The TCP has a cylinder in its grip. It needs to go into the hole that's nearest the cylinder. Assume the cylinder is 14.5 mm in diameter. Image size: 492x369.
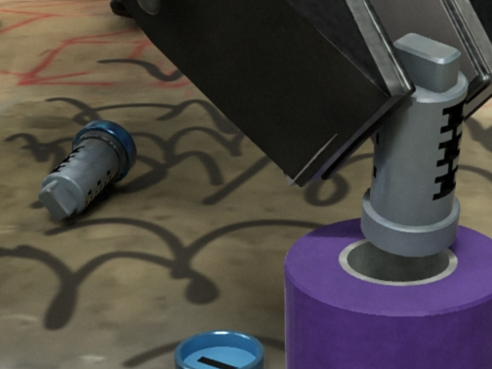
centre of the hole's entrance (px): [397, 259]
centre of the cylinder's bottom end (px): [408, 229]
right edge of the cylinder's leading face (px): [457, 232]
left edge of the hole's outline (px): [346, 257]
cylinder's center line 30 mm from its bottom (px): [426, 52]
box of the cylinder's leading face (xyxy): [360, 201, 456, 258]
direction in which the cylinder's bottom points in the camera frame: [-0.03, 0.83, 0.55]
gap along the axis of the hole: 4 mm
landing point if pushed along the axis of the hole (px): [408, 253]
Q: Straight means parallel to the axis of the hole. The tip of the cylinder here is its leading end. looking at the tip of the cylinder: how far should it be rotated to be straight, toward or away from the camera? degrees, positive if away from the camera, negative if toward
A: -12°
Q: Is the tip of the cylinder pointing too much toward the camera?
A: No
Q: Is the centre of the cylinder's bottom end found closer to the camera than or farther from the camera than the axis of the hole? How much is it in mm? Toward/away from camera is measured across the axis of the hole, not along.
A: farther, 2 mm
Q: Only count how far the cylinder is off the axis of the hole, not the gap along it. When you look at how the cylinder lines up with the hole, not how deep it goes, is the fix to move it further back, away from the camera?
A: No
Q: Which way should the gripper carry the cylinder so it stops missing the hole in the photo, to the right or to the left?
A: It should carry it to the left.
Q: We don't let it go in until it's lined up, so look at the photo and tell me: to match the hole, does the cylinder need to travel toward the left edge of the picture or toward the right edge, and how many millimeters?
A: Toward the left edge, 1 mm
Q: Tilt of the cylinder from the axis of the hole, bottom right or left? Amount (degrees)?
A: left, 3°
